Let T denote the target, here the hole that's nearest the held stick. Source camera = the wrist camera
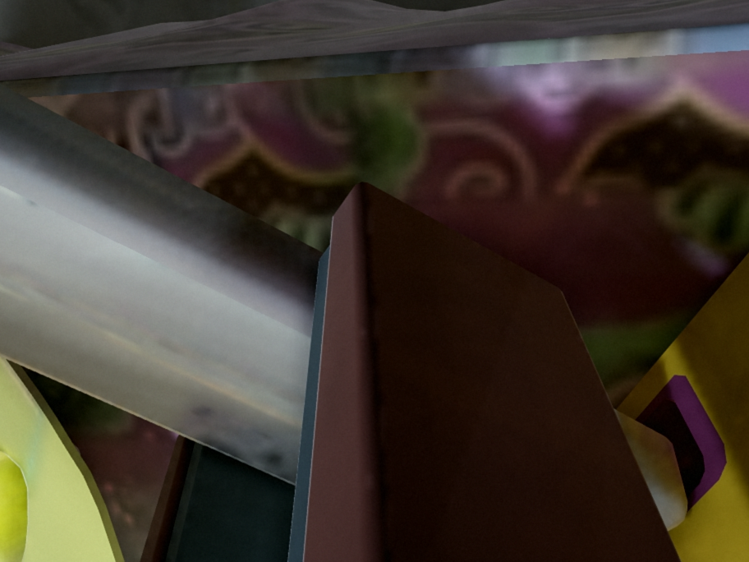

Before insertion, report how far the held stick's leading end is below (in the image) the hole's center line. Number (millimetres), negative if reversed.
2.3

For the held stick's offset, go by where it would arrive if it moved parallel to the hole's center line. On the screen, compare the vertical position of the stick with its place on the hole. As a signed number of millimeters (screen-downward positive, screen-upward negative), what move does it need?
-2.3 mm

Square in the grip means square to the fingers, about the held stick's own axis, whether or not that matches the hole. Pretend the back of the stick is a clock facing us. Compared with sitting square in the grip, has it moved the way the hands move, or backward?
It has moved the way the hands move, 5°.

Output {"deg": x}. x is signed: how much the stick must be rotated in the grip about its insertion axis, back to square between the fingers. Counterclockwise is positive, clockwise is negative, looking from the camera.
{"deg": 5}

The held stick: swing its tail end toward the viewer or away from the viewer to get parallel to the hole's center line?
Away

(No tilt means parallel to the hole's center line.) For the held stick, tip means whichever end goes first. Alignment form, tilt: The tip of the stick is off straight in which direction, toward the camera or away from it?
The tip is off straight by 2° away from the camera.

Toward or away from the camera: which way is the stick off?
Toward the camera

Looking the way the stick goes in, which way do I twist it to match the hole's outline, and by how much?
Counterclockwise, 9°

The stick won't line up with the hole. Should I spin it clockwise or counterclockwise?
Spin it 9° counterclockwise.

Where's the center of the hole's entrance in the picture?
(623, 501)

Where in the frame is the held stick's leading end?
(619, 525)

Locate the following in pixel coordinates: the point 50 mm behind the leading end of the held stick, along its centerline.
(146, 291)

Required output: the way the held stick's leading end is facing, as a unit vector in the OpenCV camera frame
[0.85, 0.47, 0.25]

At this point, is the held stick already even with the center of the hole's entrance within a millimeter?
Yes

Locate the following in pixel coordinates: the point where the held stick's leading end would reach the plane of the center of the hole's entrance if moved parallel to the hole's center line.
(626, 527)

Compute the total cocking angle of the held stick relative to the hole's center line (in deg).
6°
